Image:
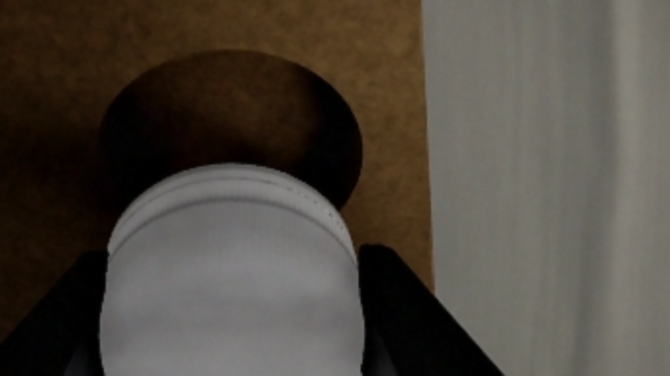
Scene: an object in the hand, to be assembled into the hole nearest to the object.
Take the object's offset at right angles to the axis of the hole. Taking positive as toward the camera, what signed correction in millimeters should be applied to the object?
+10.1 mm
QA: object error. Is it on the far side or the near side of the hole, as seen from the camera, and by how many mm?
Far side, 10.1 mm
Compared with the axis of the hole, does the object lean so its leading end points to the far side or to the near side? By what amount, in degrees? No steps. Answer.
far side, 7 degrees
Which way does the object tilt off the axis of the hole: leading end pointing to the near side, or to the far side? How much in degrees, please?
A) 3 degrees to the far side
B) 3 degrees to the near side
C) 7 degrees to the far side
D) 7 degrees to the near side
C
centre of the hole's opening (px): [229, 161]
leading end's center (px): [230, 265]
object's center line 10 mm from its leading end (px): [230, 323]
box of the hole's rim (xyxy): [94, 50, 362, 255]
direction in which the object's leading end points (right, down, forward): [-0.03, -0.41, 0.91]
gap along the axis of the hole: 8.8 mm
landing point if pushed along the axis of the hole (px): [231, 216]
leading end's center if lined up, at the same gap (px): [229, 208]
